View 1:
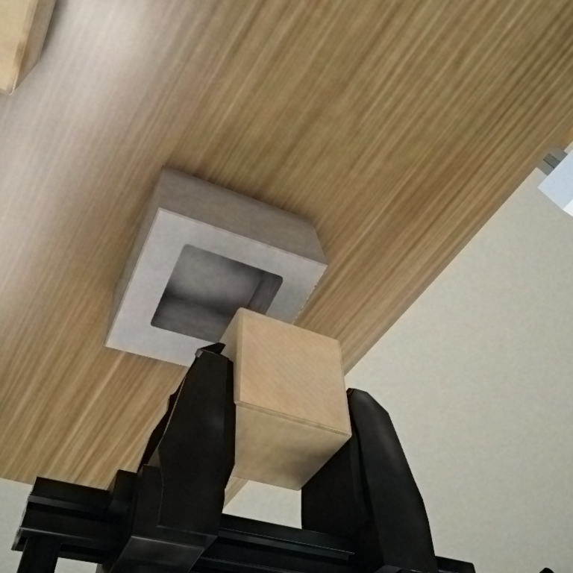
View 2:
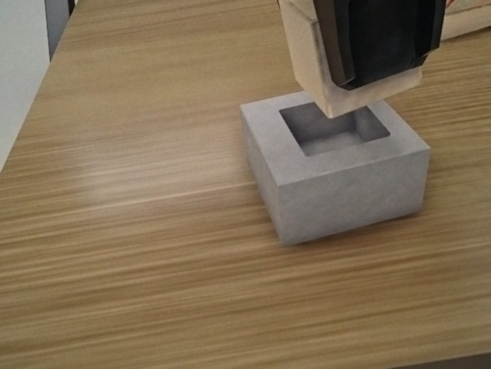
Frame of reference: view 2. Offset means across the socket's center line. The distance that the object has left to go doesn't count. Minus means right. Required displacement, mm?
7 mm
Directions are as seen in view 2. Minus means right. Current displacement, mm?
-7 mm
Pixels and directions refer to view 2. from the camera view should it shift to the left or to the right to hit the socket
to the left
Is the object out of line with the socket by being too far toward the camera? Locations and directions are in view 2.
Yes
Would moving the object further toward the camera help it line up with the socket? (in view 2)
No
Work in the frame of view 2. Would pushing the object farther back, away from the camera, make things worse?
No
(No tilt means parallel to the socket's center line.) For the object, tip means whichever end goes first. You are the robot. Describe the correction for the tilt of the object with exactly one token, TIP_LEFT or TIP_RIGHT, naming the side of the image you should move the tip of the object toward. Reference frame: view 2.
TIP_LEFT
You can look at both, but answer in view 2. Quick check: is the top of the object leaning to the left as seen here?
Yes.
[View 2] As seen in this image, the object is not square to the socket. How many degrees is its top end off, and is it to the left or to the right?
9 degrees, to the left
